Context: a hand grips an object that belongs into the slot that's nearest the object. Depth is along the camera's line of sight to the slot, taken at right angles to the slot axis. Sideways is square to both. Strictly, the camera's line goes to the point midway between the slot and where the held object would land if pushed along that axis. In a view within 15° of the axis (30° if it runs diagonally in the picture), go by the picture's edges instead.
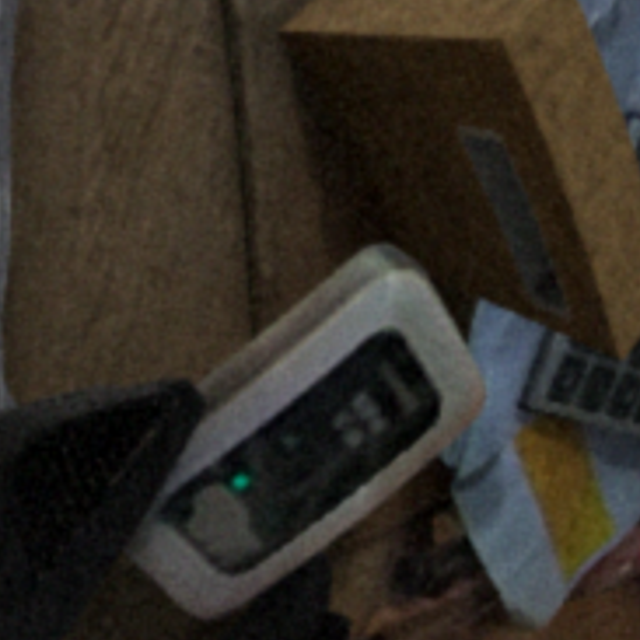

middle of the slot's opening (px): [519, 227]
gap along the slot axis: 3.5 cm
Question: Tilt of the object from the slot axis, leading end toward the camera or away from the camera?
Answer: toward
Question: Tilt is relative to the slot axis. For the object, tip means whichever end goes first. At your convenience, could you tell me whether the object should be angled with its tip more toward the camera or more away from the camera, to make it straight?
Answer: Away
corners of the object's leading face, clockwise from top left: [390, 239], [419, 257], [493, 389], [466, 367]
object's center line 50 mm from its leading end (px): [293, 447]
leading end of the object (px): [446, 317]
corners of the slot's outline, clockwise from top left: [460, 133], [502, 141], [569, 314], [530, 298]
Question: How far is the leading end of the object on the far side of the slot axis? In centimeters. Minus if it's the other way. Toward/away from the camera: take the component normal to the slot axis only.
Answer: -0.5
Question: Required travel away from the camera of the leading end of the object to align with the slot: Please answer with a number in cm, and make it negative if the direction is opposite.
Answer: 0.5
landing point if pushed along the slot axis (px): [529, 225]
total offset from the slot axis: 0.5 cm
